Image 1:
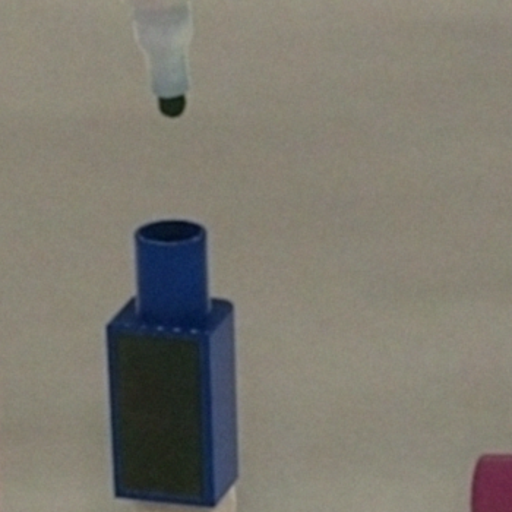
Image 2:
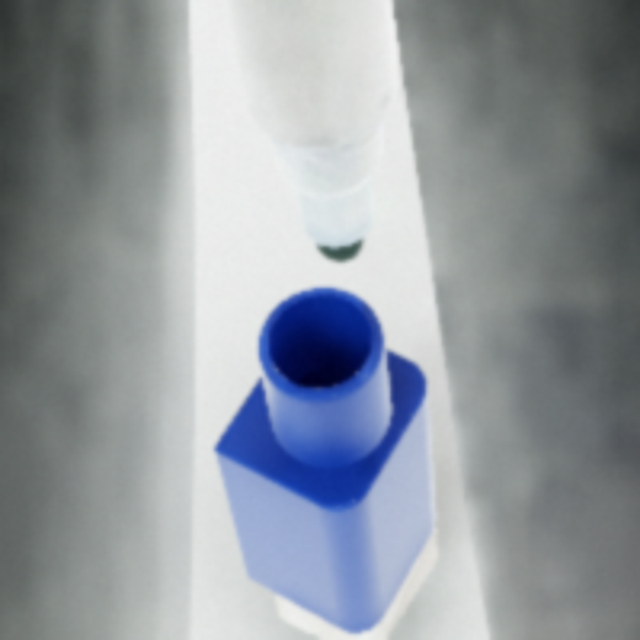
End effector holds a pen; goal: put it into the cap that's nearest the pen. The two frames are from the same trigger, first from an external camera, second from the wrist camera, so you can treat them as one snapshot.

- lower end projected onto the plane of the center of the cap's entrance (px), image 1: (178, 222)
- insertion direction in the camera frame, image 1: [0.04, 0.92, 0.38]
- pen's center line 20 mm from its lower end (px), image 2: (313, 39)
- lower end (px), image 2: (342, 251)
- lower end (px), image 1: (173, 117)
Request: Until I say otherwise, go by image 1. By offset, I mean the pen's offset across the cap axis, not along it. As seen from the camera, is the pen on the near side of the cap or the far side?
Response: far
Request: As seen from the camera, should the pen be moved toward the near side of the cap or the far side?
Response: near
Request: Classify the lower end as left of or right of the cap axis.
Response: right
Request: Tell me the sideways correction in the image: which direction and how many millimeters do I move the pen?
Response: Left, 1 mm
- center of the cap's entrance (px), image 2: (320, 340)
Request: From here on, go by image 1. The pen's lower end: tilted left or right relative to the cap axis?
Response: right
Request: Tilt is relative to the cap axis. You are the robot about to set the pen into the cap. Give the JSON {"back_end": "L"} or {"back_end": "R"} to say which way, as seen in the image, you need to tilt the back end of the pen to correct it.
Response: {"back_end": "R"}
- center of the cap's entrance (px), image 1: (170, 231)
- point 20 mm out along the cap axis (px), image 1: (163, 74)
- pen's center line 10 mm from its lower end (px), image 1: (164, 40)
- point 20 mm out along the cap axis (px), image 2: (295, 177)
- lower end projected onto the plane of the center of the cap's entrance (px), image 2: (355, 357)
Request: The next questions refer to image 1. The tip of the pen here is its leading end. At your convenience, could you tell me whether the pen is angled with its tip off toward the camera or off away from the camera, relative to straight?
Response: Away
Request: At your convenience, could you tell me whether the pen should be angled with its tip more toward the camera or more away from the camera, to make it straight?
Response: Toward
